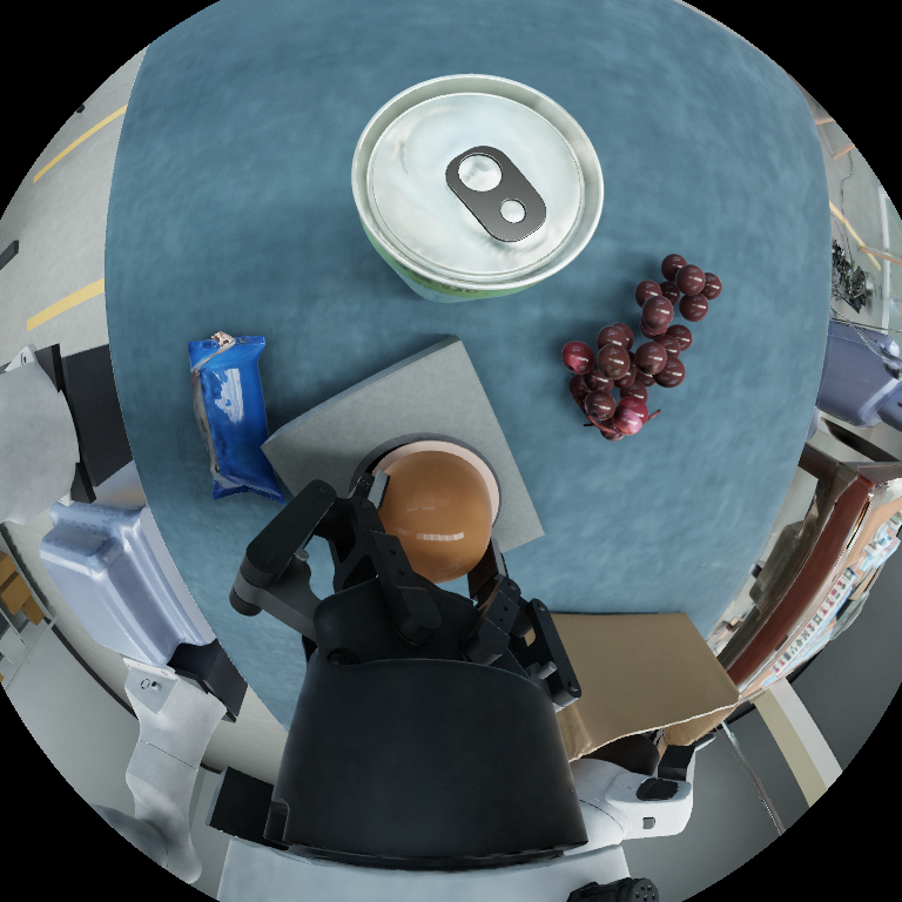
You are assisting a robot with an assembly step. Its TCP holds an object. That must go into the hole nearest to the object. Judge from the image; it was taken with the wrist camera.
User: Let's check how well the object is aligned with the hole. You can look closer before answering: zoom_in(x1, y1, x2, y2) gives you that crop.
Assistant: zoom_in(340, 400, 580, 640)
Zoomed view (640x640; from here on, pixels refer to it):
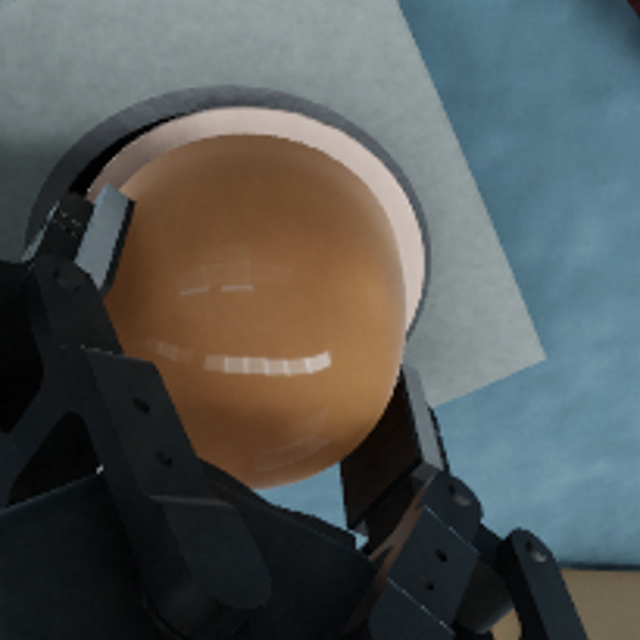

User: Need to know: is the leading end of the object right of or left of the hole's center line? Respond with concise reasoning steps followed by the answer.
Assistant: Leading end at [246, 274], hole at [227, 279]
Gap along the axis ≈ 4.2 mm
Pushed straight in, it lands at [245, 265]
Its miss has a component of 18.4 px right
Scale that way ≈ 4.3 px/mm
Offset = 18.4 / 4.3 = 4.3 mm
Answer: Right

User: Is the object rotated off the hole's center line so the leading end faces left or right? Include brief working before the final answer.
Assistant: Leading end at [246, 274]
50 mm back along its center line: [243, 410]
If it were straight, that would be at [251, 420]
The difference has a component of 7.3 px left
At about 5.51 px/mm, that's 7.3 / 5.51 = 1.3 mm
Its tail end leans asin(1.3 / 50) = 1° that way, so its leading end points right
Answer: Right

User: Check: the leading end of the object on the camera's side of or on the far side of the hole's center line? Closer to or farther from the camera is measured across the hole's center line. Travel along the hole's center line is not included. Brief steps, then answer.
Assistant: Leading end at [246, 274], hole at [227, 279]
Gap along the axis ≈ 4.2 mm
Pushed straight in, it lands at [245, 265]
Its miss has a component of 14.5 px towards the camera
Scale that way ≈ 3.65 px/mm
Offset = 14.5 / 3.65 = 4.0 mm
Answer: Camera's side

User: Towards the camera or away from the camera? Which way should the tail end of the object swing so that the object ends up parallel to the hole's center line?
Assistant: Away
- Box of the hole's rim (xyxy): [46, 108, 408, 418]
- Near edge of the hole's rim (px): [224, 108]
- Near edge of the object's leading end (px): [244, 105]
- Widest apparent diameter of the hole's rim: 362 px
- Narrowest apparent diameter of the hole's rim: 308 px
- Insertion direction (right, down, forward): [-0.07, -0.40, 0.91]
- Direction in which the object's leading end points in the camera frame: [-0.04, -0.36, 0.93]
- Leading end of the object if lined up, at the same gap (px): [227, 289]
